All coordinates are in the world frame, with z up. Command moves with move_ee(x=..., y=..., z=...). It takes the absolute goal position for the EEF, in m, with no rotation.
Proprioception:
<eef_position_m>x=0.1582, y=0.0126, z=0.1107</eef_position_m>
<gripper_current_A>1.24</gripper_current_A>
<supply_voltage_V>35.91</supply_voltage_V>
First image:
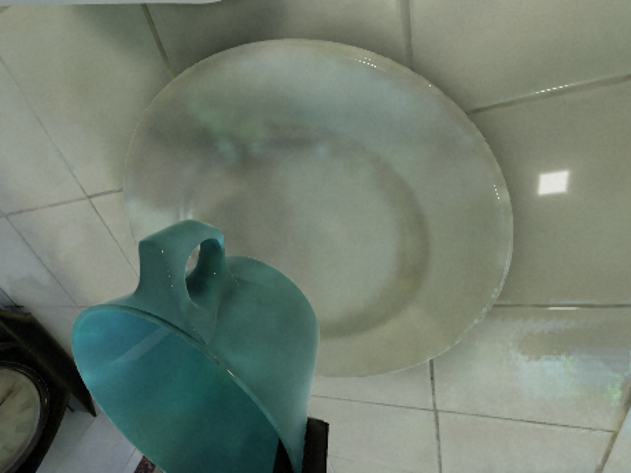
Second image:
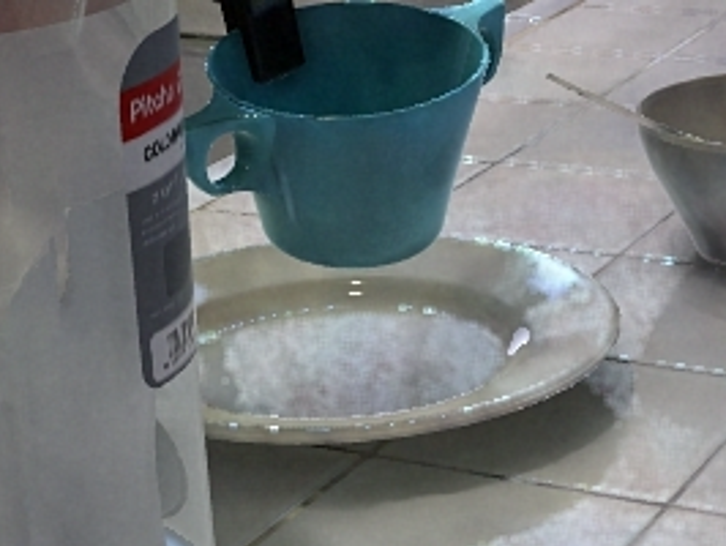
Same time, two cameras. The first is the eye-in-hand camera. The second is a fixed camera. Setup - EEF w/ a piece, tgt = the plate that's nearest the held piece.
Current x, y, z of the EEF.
x=0.1582, y=0.0126, z=0.1107
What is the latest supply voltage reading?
35.91 V
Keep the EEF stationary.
move_ee(x=0.1582, y=0.0126, z=0.1107)
